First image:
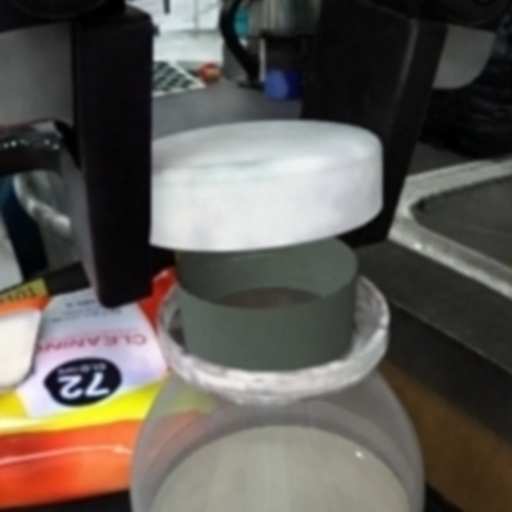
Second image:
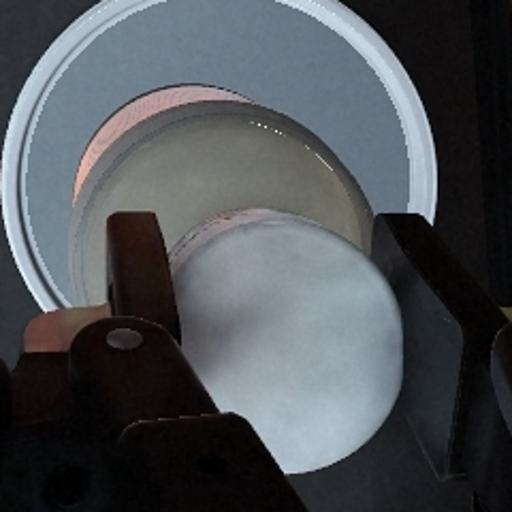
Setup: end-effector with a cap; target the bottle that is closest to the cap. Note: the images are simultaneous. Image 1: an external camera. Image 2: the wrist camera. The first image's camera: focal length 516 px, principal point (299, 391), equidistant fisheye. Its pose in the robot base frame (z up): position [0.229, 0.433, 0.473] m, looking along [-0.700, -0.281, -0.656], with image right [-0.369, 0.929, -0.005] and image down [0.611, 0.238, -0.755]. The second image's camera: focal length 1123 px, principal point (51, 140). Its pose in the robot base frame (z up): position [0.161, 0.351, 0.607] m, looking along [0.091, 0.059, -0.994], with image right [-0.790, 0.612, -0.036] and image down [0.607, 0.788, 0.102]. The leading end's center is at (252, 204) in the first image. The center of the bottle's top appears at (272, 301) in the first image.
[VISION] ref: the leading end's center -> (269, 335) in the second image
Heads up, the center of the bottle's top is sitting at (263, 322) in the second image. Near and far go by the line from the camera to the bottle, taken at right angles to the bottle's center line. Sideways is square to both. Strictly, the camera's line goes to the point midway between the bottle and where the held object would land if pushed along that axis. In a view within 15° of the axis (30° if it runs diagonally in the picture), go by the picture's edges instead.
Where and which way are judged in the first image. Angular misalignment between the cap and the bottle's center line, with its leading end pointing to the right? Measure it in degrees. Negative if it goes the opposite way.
2.2

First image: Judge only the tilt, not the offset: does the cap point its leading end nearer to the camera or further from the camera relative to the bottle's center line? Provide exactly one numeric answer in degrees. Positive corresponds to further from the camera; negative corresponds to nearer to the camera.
-3.3

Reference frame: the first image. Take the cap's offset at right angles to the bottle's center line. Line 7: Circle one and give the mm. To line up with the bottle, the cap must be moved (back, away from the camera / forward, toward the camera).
Forward, toward the camera, 1 mm
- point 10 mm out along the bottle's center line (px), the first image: (270, 241)
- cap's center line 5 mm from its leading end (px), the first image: (249, 169)
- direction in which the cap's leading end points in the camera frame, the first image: [0.05, 0.79, 0.61]
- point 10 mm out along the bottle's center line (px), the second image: (273, 340)
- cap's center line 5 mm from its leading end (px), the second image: (275, 342)
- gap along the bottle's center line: 15 mm
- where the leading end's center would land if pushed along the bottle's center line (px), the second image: (254, 308)
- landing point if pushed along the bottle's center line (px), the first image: (257, 297)
